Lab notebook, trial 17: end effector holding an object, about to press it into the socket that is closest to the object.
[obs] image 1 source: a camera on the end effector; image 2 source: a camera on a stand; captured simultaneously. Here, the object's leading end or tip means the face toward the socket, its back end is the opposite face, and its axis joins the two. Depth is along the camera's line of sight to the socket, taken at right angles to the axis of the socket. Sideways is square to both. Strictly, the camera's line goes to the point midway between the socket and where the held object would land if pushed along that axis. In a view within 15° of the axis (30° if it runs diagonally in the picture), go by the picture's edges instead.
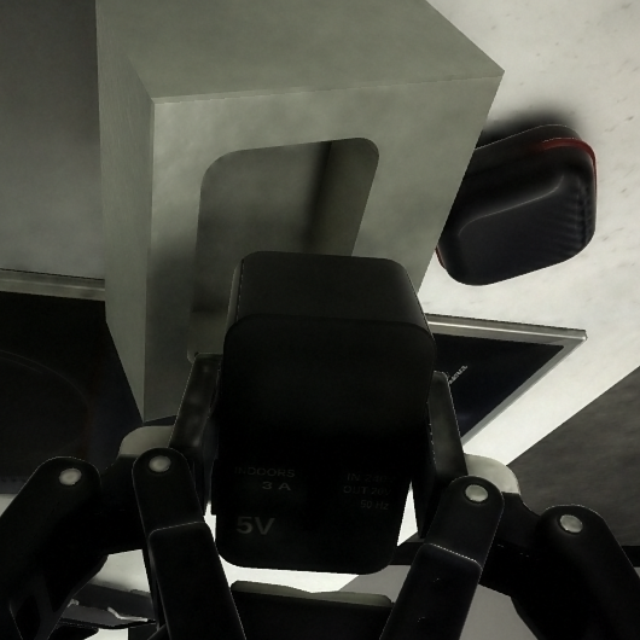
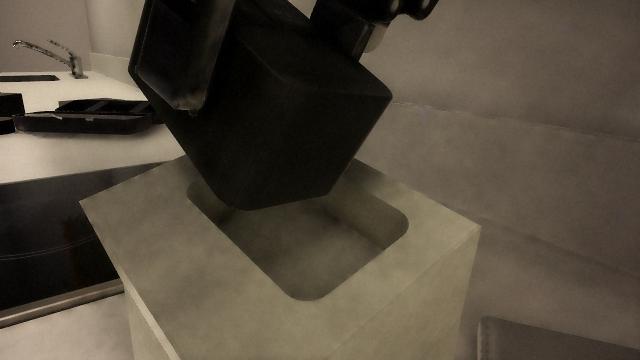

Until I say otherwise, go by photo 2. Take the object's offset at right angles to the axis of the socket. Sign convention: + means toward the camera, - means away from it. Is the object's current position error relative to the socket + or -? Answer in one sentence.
The error is -.
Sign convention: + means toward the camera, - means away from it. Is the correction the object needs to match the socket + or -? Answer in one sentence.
The correction is +.
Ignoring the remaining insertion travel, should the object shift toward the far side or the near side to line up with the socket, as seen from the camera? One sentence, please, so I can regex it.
It should shift toward the near side.
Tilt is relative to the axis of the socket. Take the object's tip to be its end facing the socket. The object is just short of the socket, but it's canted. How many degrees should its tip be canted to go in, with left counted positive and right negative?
-31°
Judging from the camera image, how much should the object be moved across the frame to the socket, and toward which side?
15.4 mm toward the right
